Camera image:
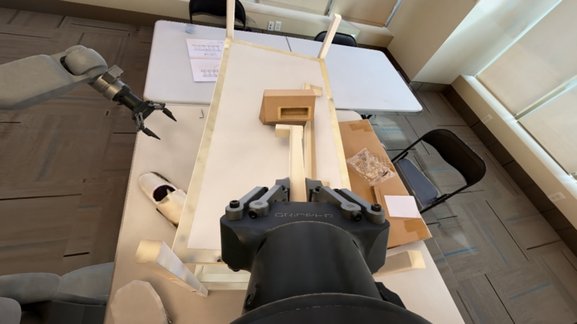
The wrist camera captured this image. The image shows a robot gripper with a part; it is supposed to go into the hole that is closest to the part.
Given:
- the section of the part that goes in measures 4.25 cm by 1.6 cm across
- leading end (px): (289,129)
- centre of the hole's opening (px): (294,113)
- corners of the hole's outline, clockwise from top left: (280,107), (308,107), (308,118), (280,118)
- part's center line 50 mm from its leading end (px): (288,144)
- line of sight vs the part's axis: 24 deg
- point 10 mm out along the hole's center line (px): (295,115)
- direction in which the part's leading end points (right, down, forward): [0.01, -0.54, 0.84]
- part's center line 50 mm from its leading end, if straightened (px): (291,146)
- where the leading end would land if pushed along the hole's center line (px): (288,125)
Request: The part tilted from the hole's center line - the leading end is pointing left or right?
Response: right
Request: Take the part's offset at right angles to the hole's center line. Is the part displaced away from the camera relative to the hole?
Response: Yes
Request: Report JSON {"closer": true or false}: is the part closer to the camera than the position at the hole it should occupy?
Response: {"closer": false}
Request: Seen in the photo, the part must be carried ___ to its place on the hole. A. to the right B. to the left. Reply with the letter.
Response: A
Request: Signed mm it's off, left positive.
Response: 13 mm
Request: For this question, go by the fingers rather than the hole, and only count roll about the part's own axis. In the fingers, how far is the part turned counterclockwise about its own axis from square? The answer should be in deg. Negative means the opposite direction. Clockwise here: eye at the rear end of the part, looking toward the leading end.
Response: -2
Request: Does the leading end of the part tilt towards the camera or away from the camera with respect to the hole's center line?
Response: away
